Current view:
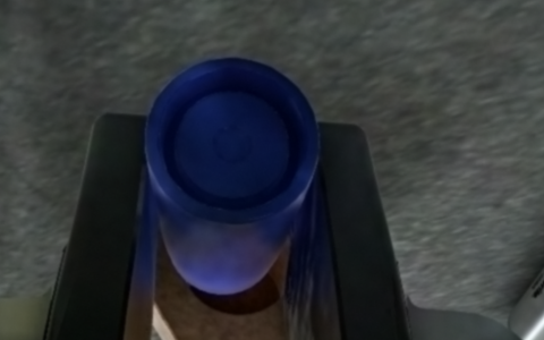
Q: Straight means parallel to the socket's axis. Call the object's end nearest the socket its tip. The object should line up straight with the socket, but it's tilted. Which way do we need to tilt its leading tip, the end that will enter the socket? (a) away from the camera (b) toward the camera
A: b

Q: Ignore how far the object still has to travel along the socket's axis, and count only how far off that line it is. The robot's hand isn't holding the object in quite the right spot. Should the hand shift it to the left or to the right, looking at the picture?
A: It should shift it to the right.

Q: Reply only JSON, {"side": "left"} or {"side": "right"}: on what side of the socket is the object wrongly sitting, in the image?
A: {"side": "left"}
